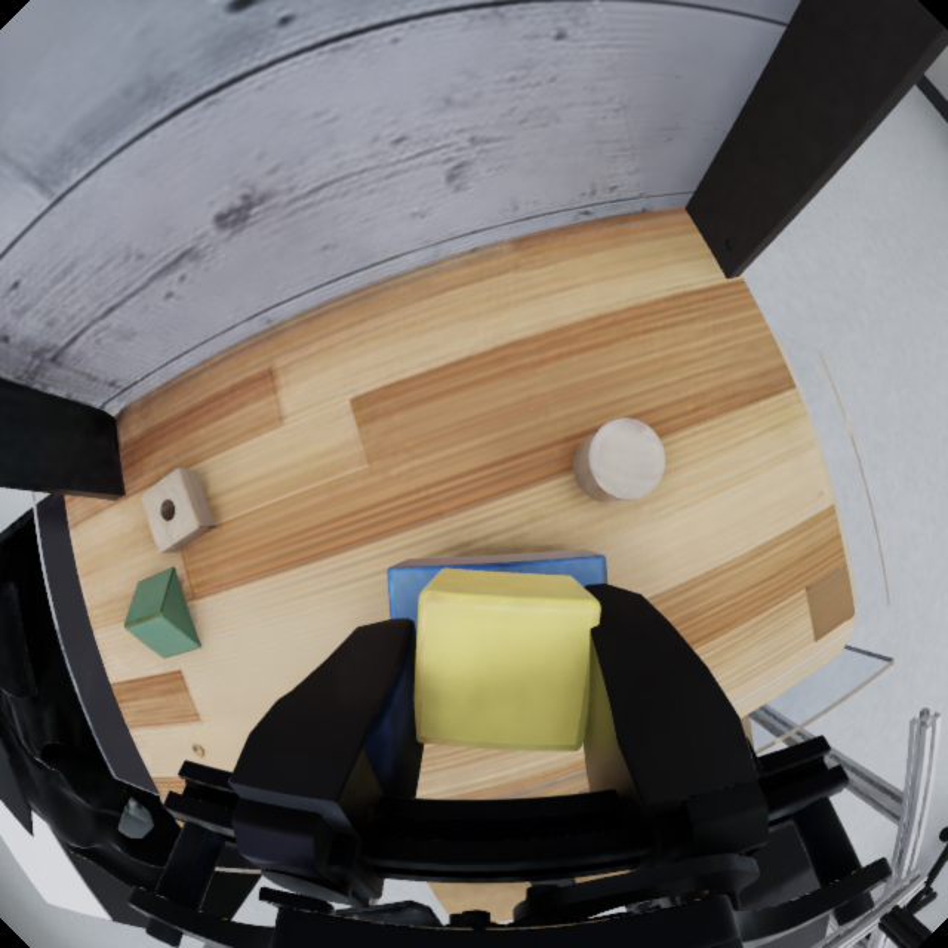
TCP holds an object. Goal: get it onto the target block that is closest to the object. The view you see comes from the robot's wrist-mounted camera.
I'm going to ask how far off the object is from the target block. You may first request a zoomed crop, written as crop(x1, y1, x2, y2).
crop(270, 400, 710, 840)
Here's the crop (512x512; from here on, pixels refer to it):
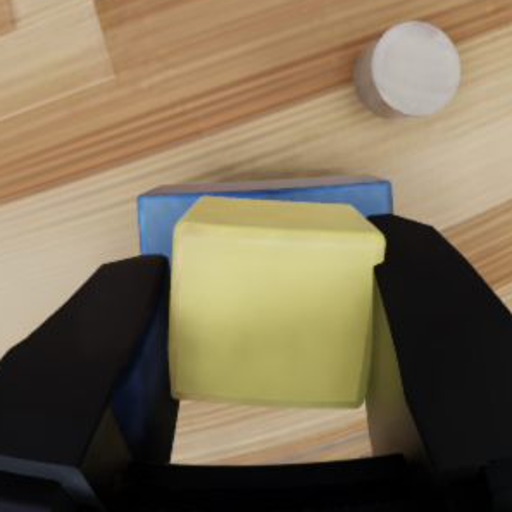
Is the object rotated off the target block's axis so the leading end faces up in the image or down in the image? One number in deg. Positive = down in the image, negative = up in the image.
-1
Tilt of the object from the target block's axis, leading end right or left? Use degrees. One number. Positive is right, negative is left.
1
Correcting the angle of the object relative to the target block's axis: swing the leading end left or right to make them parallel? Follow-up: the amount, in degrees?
1 degree left
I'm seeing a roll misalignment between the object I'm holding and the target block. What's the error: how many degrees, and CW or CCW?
7° CW
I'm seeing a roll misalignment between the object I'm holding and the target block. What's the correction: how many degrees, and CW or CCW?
7° CCW
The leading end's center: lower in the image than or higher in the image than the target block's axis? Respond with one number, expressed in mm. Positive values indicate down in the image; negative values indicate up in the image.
0.4
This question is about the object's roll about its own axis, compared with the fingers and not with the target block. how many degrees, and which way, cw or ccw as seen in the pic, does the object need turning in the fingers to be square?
7° ccw
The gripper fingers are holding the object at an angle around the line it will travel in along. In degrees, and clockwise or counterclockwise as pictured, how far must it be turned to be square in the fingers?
7 degrees, counterclockwise
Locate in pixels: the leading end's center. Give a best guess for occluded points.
[271, 271]
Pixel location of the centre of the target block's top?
[267, 250]
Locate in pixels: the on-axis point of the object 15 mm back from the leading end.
[272, 294]
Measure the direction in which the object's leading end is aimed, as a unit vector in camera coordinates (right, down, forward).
[0.05, 0.08, 1.00]
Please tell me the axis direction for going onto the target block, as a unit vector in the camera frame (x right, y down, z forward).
[0.04, 0.10, 0.99]
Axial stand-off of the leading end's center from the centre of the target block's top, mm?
Can't tell exactly when looking along the axis: probably 12 to 25 mm. A side view would settle it.
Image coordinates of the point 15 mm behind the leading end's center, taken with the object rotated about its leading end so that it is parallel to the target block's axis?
[273, 293]
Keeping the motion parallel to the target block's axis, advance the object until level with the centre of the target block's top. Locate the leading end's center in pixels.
[269, 251]
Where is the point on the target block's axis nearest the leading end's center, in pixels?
[269, 269]
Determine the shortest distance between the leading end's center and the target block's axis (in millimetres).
0.6
